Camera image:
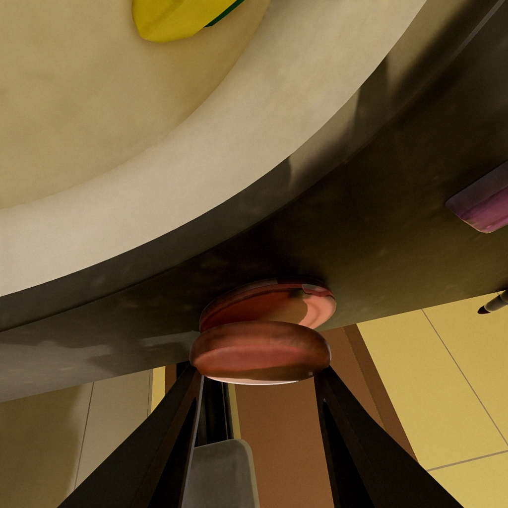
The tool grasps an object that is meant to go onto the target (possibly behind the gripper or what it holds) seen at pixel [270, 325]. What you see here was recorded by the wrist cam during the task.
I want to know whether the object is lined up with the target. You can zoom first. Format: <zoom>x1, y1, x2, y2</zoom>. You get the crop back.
<zoom>60, 190, 330, 460</zoom>
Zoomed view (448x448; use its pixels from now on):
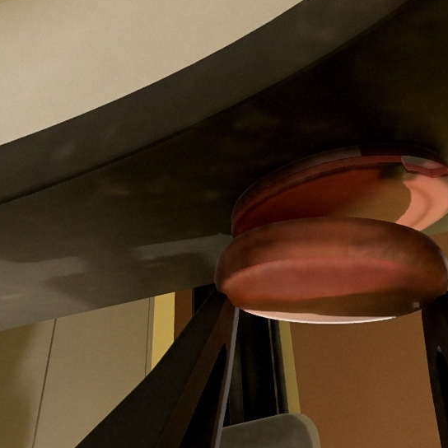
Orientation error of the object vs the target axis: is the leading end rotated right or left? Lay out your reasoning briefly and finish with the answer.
Leading end at (330, 255)
10 mm back along its center line: (330, 295)
If it were straight, that would be at (338, 295)
The difference has a component of 7.6 px left
At about 4.04 px/mm, that's 7.6 / 4.04 = 1.9 mm
Its rear end leans asin(1.9 / 10) = 11° that way, so its leading end points right
=> right
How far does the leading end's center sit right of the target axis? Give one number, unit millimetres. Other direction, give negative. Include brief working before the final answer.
Leading end at (330, 255), target at (349, 224)
Gap along the axis ≈ 8.7 mm
Pushed straight on, it lands at (324, 223)
Its miss has a component of 23.7 px left
Scale that way ≈ 3.57 px/mm
Offset = 23.7 / 3.57 = 6.6 mm
=> -6.6
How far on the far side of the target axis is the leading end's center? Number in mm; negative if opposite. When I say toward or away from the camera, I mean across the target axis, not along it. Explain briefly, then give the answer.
Leading end at (330, 255), target at (349, 224)
Gap along the axis ≈ 8.7 mm
Pushed straight on, it lands at (324, 223)
Its miss has a component of 6.7 px toward the camera
Scale that way ≈ 1.28 px/mm
Offset = 6.7 / 1.28 = 5.2 mm
=> -5.2
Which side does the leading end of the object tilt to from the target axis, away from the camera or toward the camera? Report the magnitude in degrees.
4° away
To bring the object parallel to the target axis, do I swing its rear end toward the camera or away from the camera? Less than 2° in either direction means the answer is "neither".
away
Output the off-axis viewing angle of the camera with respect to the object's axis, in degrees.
70
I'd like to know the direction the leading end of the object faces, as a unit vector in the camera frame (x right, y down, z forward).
[0.01, -0.77, 0.64]
